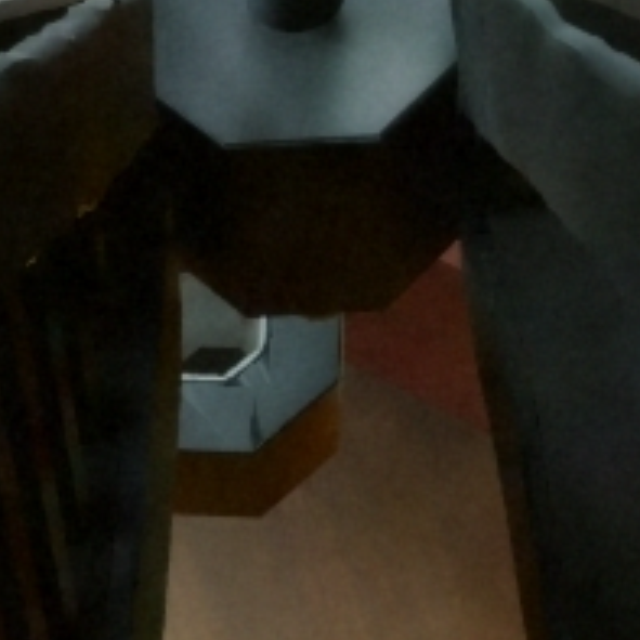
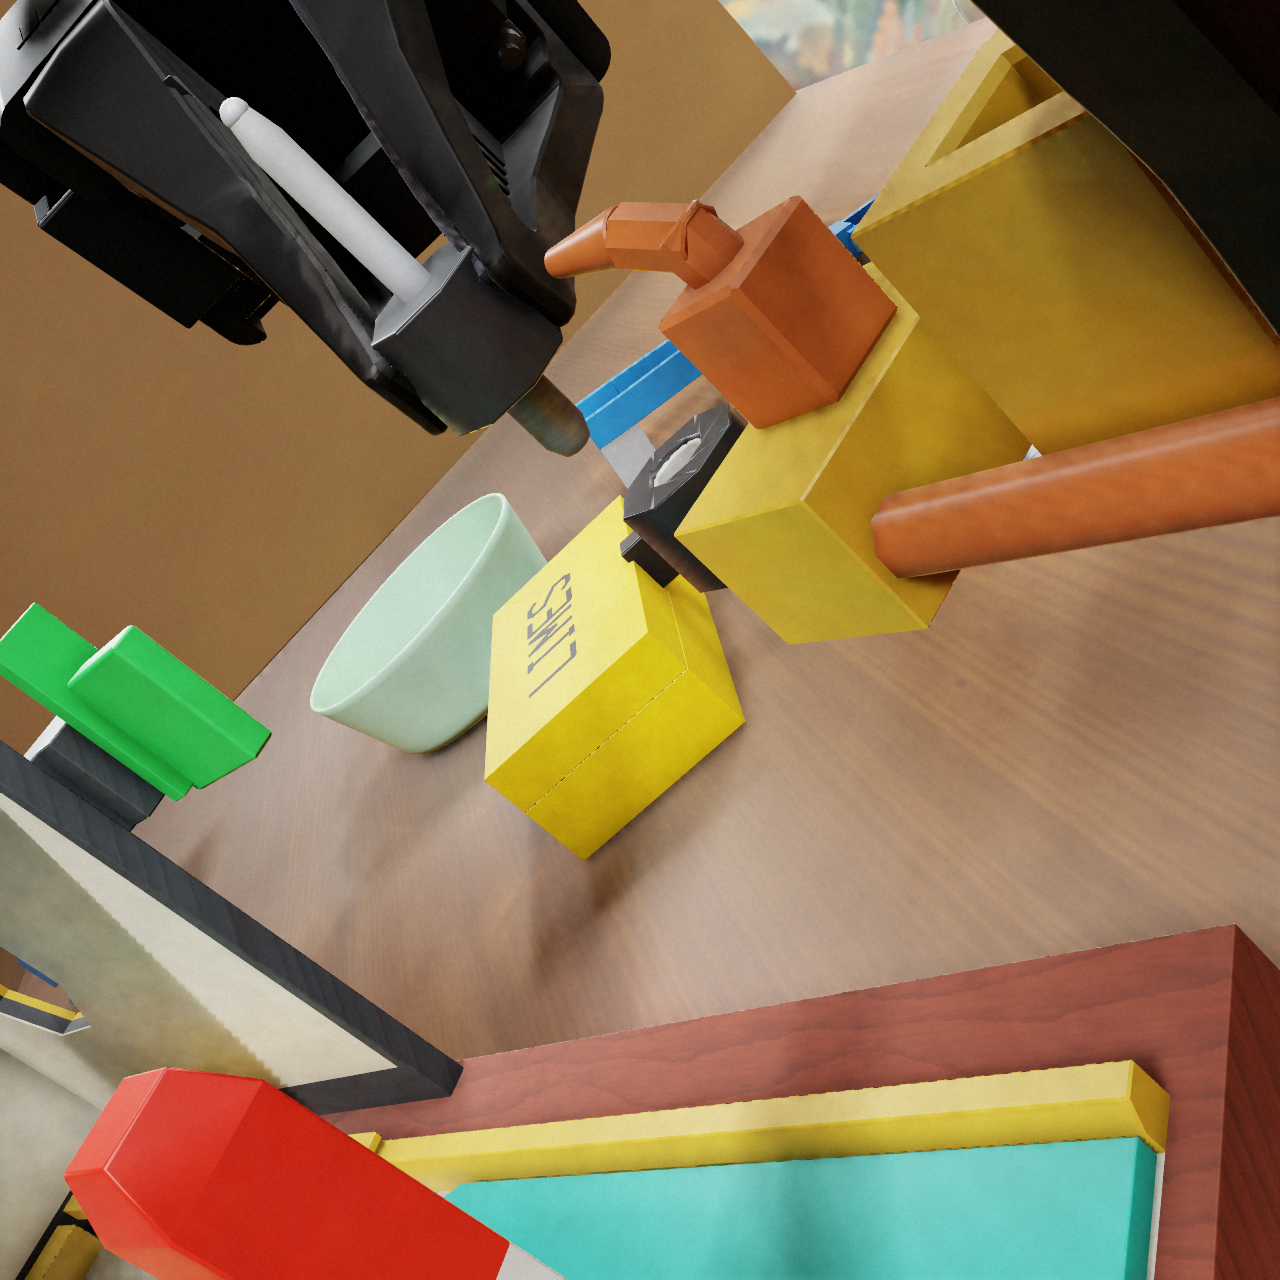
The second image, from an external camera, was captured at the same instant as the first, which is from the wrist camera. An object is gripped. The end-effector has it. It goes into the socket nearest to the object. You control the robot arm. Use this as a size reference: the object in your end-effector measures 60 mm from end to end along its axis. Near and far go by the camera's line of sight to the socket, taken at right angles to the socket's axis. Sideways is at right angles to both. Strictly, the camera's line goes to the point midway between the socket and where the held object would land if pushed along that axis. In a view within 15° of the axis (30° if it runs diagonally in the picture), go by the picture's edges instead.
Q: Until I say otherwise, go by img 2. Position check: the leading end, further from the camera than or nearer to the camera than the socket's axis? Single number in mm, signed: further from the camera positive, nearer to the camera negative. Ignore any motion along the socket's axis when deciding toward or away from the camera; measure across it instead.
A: +4.0
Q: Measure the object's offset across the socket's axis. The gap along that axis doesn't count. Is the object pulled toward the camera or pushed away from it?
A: pushed
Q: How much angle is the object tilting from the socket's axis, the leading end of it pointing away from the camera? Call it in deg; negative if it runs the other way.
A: +6.8
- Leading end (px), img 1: [319, 291]
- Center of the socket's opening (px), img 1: [206, 321]
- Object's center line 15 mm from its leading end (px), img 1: [308, 162]
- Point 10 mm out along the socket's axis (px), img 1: [195, 264]
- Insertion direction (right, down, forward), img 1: [-0.02, 0.44, 0.90]
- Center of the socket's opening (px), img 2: [674, 460]
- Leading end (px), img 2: [578, 444]
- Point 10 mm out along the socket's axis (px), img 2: [623, 409]
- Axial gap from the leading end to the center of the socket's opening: 10.2 mm
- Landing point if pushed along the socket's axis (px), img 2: [630, 494]
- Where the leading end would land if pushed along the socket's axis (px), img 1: [320, 348]
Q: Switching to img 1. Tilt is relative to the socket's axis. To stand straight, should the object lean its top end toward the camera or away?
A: toward
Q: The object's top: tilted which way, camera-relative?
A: Away from the camera.
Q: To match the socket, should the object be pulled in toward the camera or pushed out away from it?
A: Pushed out
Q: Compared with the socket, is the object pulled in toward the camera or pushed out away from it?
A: Pulled in
